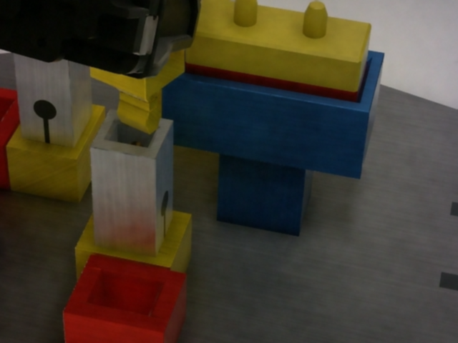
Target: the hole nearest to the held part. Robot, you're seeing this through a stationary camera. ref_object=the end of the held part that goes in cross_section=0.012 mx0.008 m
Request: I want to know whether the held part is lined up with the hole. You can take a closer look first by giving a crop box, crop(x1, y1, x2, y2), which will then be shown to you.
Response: crop(80, 40, 210, 170)
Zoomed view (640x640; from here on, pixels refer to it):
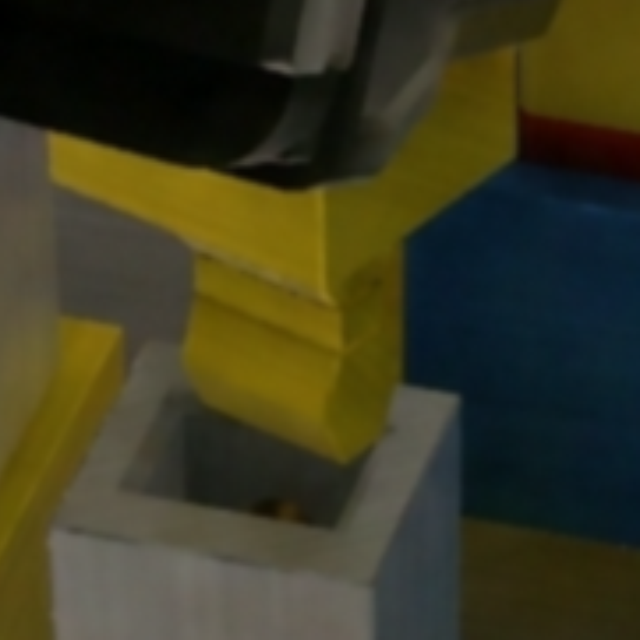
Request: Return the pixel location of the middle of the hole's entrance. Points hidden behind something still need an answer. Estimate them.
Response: (257, 458)
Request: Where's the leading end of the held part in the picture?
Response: (292, 421)
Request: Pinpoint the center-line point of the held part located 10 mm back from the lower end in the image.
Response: (288, 294)
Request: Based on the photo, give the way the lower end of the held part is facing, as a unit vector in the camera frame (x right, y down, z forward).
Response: [-0.02, 0.80, 0.60]
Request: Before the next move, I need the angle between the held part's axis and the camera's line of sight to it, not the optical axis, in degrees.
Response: 55°
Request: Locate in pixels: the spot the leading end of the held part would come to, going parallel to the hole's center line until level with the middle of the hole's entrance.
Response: (293, 458)
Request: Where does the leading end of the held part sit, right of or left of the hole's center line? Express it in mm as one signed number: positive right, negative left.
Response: 2
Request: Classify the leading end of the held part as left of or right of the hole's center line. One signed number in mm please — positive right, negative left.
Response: 2
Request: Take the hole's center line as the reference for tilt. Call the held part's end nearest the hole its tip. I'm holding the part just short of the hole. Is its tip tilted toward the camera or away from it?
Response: Toward the camera.
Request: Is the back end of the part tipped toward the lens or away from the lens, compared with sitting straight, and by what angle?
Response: Away from the lens, 3°
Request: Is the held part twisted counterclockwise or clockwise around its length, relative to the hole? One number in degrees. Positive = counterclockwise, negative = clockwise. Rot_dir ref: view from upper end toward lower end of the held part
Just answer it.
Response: -21
